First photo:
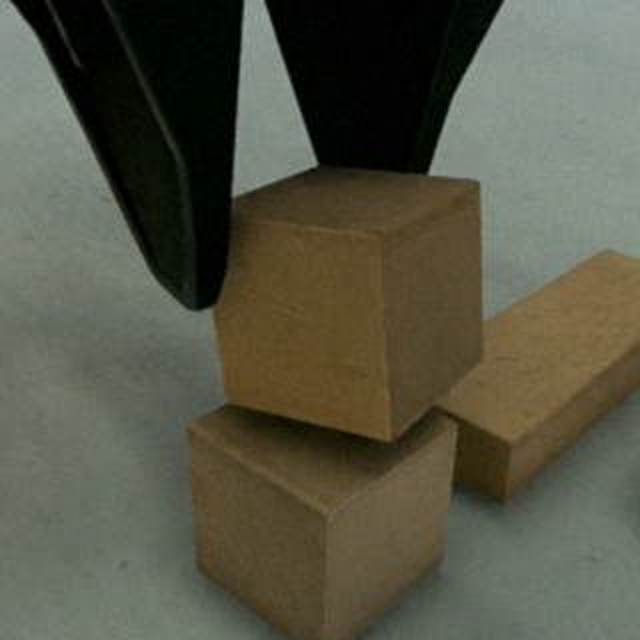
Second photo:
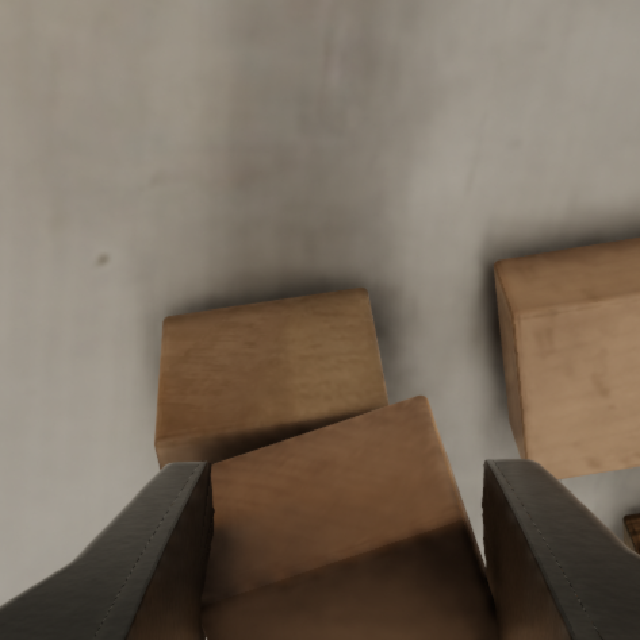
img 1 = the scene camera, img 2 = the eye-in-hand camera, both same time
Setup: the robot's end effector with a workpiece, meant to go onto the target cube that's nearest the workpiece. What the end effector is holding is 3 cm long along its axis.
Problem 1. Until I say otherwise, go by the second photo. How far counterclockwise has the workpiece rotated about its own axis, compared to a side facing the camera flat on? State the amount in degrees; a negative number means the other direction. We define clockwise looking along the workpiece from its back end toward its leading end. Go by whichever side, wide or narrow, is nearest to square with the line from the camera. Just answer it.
10
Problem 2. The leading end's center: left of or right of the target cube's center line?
right
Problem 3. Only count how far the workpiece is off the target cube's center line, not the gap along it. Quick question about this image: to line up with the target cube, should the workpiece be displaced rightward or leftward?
It should be displaced leftward.
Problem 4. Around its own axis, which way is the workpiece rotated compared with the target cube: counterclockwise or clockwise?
counterclockwise
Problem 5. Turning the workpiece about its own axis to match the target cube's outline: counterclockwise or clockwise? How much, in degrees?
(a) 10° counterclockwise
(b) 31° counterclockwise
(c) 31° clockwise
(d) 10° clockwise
d
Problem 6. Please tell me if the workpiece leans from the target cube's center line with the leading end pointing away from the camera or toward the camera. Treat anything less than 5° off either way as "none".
away
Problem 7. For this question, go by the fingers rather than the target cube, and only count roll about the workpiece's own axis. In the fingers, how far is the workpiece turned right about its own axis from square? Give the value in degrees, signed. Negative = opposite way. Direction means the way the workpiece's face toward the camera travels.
-17
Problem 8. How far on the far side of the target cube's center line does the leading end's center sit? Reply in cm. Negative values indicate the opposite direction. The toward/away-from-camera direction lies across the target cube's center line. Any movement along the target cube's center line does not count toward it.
-0.06
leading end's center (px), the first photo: [359, 382]
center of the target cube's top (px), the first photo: [325, 422]
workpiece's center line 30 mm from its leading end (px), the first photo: [344, 194]
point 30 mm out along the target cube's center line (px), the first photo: [329, 243]
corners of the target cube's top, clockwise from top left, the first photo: [181, 422], [324, 349], [462, 421], [326, 516]
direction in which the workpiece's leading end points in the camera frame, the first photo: [0.03, 0.91, 0.41]
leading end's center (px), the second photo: [348, 526]
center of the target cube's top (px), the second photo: [288, 516]
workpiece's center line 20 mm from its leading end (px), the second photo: [363, 619]
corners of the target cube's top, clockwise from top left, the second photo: [150, 442], [391, 406], [415, 584], [193, 618]
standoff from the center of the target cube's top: 0.38 cm
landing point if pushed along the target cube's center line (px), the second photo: [346, 507]
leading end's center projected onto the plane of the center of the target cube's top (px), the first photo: [358, 402]
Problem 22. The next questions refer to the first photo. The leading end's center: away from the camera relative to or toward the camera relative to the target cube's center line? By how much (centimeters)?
away, 0.57 cm
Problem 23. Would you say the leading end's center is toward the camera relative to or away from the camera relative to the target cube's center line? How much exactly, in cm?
away, 0.57 cm
